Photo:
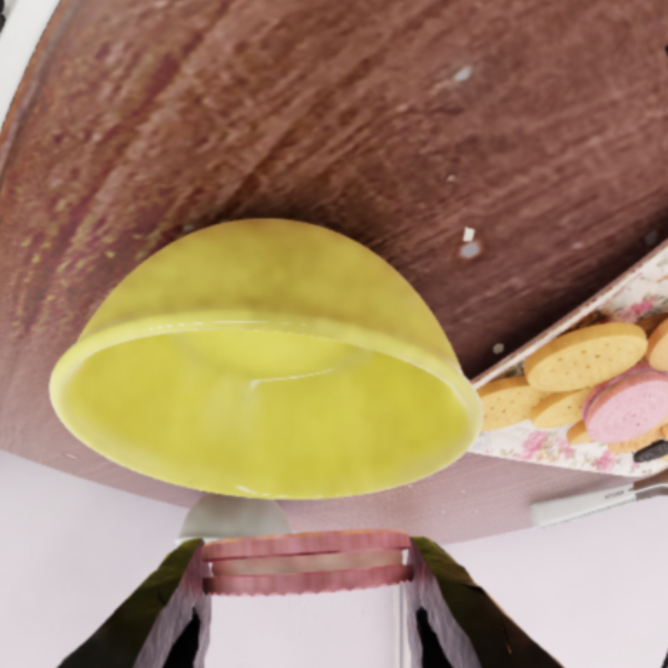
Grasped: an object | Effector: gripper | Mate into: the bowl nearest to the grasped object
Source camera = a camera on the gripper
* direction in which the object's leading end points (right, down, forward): [-0.07, -0.86, 0.50]
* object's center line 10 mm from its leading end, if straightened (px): [304, 585]
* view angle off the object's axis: 85 degrees
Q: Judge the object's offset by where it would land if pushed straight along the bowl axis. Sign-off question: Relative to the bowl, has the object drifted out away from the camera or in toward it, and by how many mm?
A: In toward the camera, 11.0 mm
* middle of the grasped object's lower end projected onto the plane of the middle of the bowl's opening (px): [308, 437]
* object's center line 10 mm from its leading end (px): [308, 585]
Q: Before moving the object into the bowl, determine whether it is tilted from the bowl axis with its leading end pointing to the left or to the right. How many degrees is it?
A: left, 5 degrees
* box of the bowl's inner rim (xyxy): [59, 331, 471, 498]
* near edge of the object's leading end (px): [313, 531]
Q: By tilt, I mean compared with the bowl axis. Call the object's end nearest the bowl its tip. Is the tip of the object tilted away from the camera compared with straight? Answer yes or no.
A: no
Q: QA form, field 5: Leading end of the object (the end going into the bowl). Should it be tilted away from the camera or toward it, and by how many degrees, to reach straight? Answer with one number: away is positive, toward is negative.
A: 3°
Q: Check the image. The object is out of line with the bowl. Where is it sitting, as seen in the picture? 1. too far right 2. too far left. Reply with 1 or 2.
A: 1
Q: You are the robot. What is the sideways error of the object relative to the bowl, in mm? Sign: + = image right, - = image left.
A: +11.6 mm
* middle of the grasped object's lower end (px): [305, 542]
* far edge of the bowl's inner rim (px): [267, 497]
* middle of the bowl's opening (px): [262, 450]
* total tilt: 6 degrees
